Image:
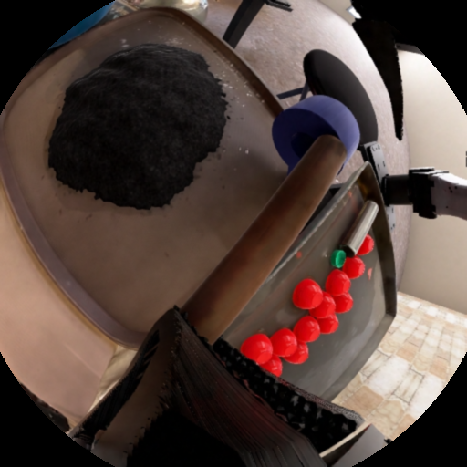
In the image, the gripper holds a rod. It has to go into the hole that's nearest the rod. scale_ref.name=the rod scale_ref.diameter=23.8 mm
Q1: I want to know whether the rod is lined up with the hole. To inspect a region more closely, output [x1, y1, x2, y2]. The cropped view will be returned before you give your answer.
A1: [210, 60, 390, 240]
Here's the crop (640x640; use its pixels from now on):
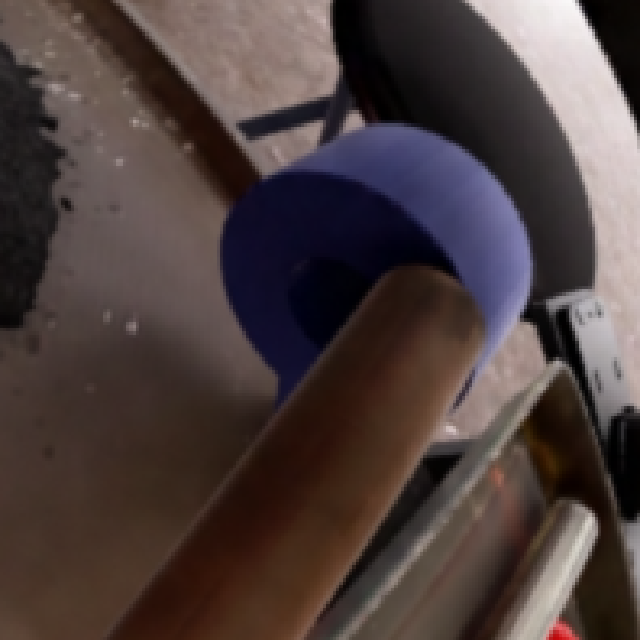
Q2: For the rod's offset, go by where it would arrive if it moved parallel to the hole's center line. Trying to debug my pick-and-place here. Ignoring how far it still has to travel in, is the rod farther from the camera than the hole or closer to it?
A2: Closer
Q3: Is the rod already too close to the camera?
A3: Yes
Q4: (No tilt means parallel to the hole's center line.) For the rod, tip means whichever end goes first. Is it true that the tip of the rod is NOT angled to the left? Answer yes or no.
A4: no
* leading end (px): (431, 316)
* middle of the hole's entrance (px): (337, 311)
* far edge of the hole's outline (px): (311, 341)
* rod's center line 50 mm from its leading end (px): (315, 486)
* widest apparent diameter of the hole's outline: 122 px
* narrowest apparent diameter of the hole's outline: 84 px
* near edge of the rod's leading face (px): (467, 283)
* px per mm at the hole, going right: 4.6
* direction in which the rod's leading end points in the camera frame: [0.63, -0.75, 0.21]
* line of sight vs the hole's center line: 44 deg
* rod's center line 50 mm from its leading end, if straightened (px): (293, 468)
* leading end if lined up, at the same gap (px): (330, 318)
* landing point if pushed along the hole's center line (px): (437, 309)
